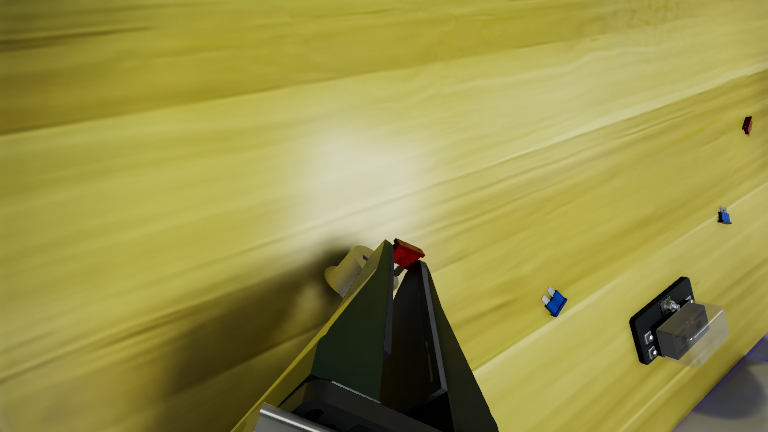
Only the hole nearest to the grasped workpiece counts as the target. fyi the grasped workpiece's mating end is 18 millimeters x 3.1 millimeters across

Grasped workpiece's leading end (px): [387, 273]
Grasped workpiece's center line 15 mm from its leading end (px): [405, 253]
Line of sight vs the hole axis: 68°
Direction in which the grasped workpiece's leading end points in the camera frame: [-0.60, 0.75, 0.29]
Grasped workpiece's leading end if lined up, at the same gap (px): [383, 258]
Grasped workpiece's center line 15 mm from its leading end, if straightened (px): [406, 253]
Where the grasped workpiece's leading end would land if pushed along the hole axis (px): [380, 281]
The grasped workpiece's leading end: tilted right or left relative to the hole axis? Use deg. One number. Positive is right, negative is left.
1
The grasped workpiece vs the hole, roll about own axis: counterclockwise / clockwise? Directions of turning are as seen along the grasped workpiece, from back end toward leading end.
Counterclockwise
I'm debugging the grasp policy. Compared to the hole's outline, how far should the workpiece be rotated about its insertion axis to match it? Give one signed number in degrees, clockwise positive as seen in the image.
21°
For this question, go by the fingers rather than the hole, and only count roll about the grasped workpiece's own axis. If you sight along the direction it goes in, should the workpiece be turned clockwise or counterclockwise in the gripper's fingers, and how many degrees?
Clockwise, 21 degrees
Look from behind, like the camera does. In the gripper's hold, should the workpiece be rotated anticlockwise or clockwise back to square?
It should be rotated clockwise by 21 degrees.
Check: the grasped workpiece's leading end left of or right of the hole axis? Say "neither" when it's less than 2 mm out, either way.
Right
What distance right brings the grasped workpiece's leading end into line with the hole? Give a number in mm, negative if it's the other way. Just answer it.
-7.2
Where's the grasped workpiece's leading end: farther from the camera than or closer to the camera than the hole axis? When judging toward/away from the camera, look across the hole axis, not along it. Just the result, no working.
Closer
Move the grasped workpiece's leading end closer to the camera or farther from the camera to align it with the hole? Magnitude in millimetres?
Farther, 12.8 mm
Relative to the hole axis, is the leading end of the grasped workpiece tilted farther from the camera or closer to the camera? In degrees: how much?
Farther, 3°
